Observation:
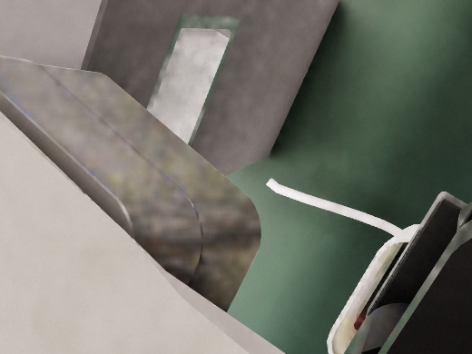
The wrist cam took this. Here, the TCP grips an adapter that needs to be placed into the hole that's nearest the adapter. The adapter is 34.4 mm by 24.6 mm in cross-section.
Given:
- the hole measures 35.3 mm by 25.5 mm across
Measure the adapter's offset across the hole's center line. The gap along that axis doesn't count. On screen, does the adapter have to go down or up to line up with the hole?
Up
